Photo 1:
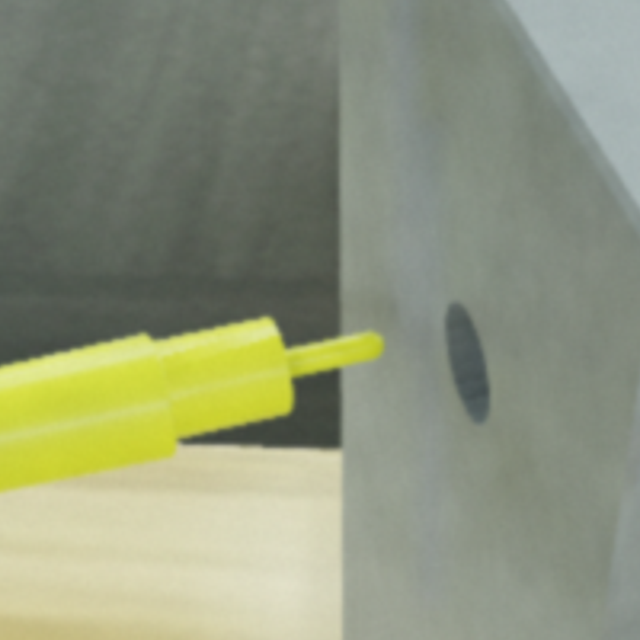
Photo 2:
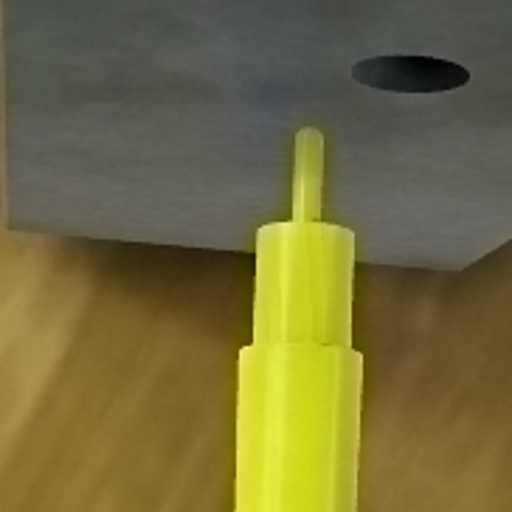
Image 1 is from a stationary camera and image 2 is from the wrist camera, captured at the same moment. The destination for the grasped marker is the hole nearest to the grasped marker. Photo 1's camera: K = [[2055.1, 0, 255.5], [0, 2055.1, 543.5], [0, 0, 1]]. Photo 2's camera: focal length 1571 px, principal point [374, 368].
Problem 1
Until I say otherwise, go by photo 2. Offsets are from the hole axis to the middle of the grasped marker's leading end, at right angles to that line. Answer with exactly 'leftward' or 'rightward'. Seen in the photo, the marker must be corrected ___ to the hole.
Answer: rightward
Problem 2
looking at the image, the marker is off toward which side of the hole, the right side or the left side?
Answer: the left side
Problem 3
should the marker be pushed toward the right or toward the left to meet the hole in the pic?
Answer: toward the right
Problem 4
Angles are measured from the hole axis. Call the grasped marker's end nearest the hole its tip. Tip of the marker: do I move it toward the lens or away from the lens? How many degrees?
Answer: Toward the lens, 2°
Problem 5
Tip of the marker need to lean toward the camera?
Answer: Yes
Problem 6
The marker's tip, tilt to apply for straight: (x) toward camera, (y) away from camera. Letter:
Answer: x
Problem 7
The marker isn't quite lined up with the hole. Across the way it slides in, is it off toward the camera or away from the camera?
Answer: away
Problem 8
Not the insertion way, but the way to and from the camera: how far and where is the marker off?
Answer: 1.9 mm too far from the camera
